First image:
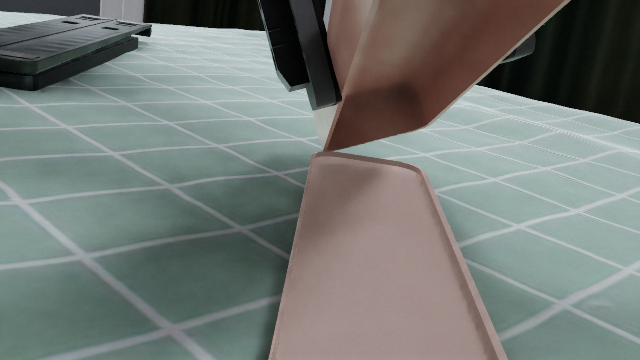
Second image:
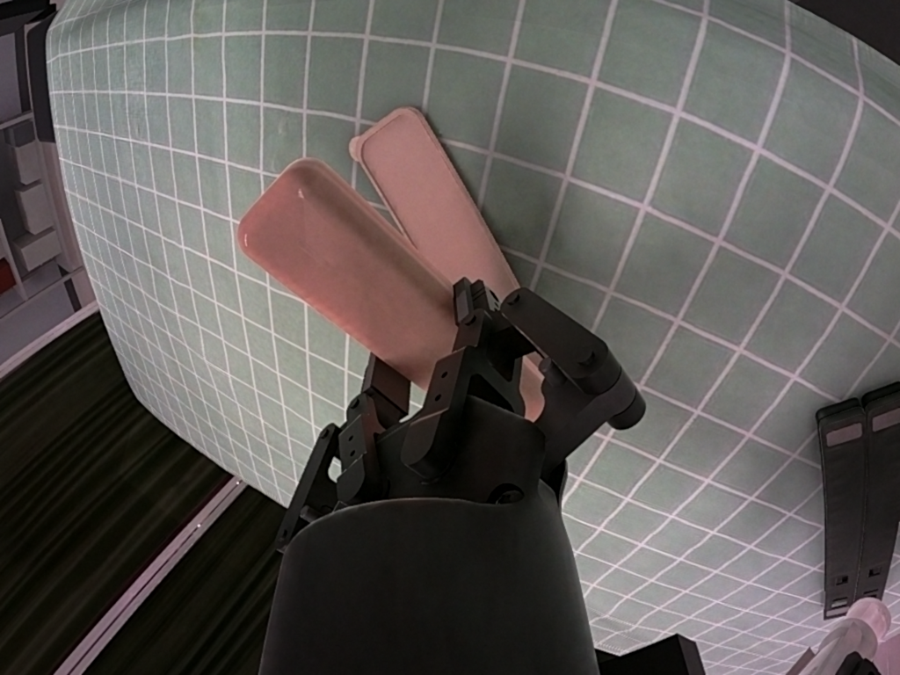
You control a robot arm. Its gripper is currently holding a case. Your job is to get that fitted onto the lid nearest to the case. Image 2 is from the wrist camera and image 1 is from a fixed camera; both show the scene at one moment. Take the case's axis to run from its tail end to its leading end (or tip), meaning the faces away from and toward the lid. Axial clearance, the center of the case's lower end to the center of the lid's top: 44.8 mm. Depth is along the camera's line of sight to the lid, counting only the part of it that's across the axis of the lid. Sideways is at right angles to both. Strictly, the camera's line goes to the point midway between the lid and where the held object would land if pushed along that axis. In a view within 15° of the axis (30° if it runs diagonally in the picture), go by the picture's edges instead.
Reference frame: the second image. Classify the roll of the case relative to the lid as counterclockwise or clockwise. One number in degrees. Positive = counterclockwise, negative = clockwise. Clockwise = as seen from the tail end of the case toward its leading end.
6

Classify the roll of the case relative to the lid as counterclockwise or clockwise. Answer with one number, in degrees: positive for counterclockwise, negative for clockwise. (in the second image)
6

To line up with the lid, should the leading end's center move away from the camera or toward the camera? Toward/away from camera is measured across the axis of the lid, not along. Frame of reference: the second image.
Toward

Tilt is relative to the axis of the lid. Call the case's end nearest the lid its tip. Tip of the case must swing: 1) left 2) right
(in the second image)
2

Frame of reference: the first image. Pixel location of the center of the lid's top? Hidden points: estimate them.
(383, 244)

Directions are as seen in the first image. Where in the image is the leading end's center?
(420, 83)

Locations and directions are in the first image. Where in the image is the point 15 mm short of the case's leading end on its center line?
(405, 29)

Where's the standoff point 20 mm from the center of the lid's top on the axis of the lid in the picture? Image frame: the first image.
(396, 175)

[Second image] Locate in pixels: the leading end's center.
(429, 322)

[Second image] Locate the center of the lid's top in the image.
(466, 277)

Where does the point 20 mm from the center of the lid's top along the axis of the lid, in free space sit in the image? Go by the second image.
(451, 293)

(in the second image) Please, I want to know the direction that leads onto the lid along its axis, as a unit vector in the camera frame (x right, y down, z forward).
[0.41, -0.52, 0.75]

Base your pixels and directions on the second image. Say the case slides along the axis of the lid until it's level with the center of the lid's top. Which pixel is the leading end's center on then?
(465, 282)

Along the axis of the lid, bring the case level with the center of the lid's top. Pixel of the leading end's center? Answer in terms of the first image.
(390, 241)
